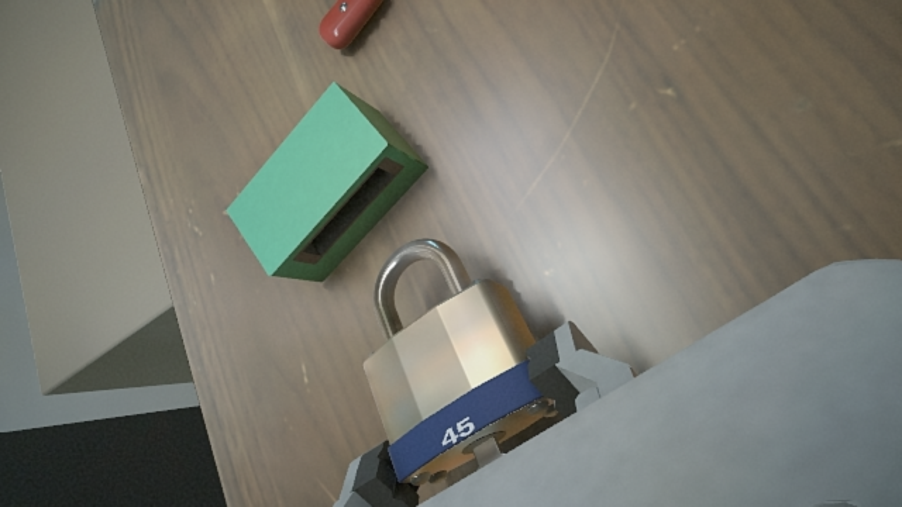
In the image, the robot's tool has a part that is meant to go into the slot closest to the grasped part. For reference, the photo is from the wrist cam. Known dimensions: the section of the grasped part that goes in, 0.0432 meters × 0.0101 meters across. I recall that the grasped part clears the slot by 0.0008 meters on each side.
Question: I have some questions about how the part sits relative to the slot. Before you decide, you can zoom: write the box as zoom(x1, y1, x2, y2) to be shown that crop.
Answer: zoom(180, 30, 650, 500)
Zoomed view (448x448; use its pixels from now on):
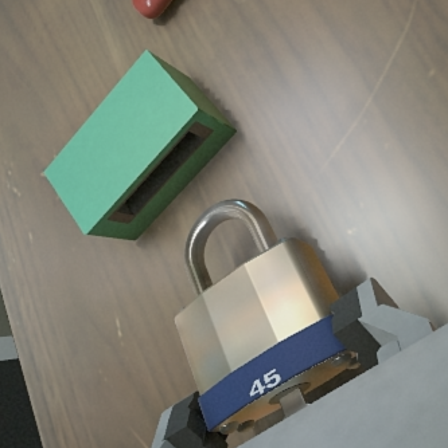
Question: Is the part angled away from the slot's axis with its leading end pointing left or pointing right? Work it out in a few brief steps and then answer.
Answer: Leading end at [210, 209]
50 mm back along its center line: [262, 329]
If it were straight, that would be at [294, 315]
The difference has a component of 34.3 px left
At about 3.08 px/mm, that's 34.3 / 3.08 = 11.1 mm
Its tail end leans asin(11.1 / 50) = 13° that way, so its leading end points right
=> Right
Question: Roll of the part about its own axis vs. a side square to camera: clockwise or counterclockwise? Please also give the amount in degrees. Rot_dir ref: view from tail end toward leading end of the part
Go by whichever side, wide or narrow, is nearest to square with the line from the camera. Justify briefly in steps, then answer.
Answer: Across its leading end, its midline runs from [195, 220] to [224, 197]
Square to the camera, that would run from [191, 216] to [228, 201]
So it's rolled about 26° counterclockwise
=> Counterclockwise, 26°
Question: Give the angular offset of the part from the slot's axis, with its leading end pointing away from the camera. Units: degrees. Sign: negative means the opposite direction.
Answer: 8
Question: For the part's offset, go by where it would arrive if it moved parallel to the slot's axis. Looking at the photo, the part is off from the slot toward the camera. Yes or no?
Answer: Yes
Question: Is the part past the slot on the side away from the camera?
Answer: No
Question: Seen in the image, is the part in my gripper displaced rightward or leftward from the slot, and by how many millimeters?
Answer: Rightward, 7.0 mm
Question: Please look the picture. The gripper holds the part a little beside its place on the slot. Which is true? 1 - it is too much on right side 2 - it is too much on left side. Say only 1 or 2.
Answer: 1
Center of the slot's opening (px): [160, 175]
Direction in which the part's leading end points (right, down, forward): [-0.38, -0.78, 0.50]
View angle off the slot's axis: 58°
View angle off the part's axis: 57°
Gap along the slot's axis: 29.8 mm
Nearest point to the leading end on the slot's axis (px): [201, 228]
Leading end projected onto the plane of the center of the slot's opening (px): [166, 154]
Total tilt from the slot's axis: 15°
